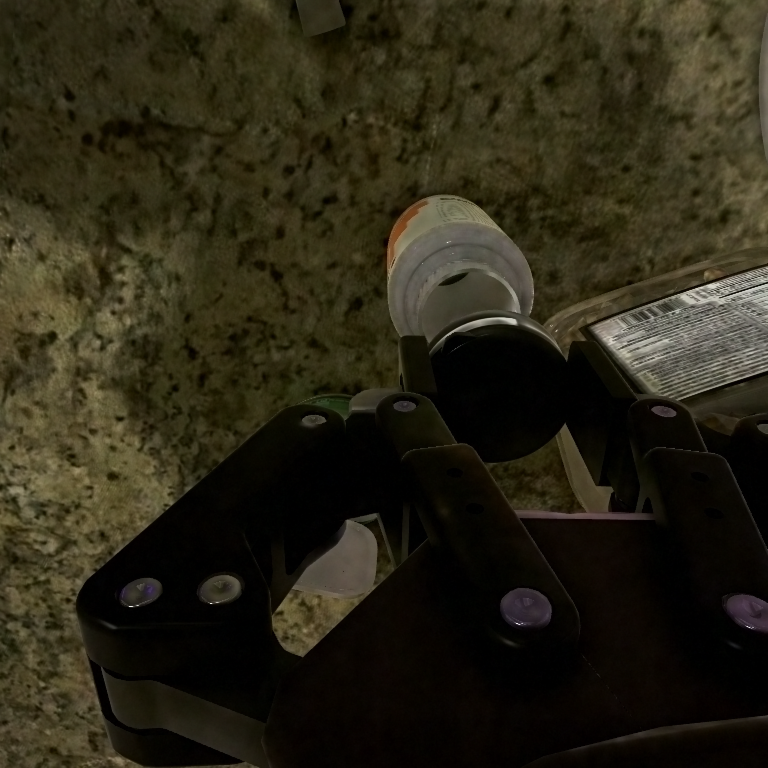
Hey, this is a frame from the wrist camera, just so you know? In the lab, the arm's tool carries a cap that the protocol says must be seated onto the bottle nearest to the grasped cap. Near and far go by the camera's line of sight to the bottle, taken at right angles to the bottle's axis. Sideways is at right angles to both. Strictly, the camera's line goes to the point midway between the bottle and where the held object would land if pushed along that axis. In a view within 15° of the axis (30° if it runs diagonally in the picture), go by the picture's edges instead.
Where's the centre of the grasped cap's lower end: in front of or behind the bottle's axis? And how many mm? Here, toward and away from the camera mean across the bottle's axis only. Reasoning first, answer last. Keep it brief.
Leading end at (489, 376), bottle at (469, 318)
Gap along the axis ≈ 25.1 mm
Pushed straight on, it lands at (477, 345)
Its miss has a component of 27.8 px away from the viewer
Scale that way ≈ 3.01 px/mm
Offset = 27.8 / 3.01 = 9.2 mm
Answer: Behind, 9.2 mm
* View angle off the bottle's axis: 19°
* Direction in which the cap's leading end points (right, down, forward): [0.02, -0.47, 0.88]
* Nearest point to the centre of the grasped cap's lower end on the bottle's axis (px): (480, 347)
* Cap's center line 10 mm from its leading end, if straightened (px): (495, 391)
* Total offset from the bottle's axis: 9.2 mm
